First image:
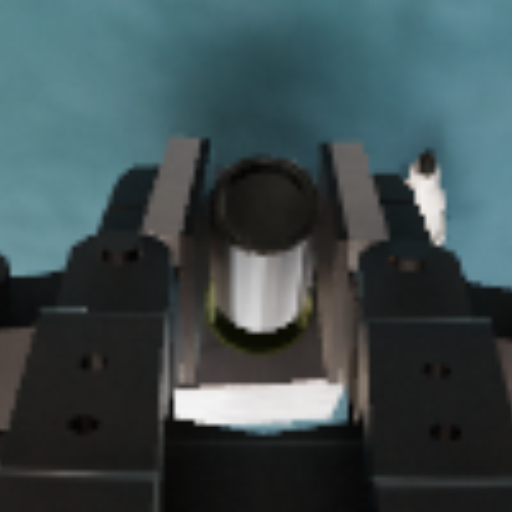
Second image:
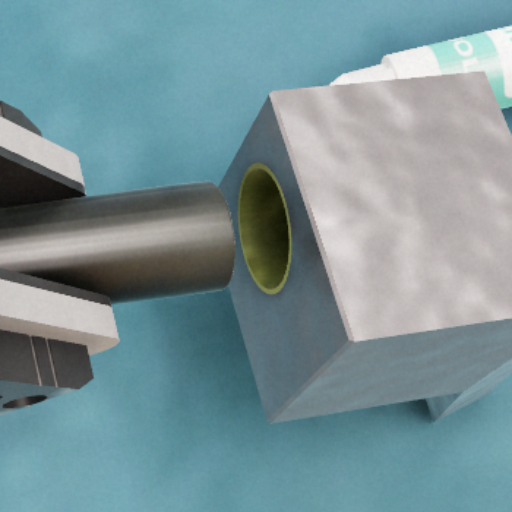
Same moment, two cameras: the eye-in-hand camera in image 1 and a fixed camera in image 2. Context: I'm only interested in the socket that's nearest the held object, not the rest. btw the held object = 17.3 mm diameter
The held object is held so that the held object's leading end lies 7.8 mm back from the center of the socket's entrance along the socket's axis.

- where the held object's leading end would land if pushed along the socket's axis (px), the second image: [261, 229]
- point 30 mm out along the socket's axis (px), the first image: [262, 247]
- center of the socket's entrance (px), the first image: [258, 303]

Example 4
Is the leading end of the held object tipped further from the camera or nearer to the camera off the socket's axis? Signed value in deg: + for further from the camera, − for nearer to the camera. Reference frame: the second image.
+1

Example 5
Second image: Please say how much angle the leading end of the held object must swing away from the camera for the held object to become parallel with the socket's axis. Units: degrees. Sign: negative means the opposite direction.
-1
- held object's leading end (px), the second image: [214, 235]
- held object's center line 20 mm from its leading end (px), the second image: [91, 251]
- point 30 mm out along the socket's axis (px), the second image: [78, 251]

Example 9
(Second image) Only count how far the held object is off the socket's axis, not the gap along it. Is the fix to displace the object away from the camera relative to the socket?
No

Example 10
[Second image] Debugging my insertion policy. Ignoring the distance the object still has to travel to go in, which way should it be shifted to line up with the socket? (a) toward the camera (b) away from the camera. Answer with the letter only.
a
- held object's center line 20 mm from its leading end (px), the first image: [262, 248]
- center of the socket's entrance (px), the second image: [263, 228]
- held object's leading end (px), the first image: [260, 285]
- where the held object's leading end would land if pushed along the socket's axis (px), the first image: [259, 298]

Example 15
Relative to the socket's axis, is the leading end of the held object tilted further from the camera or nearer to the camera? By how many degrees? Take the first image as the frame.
1 deg further
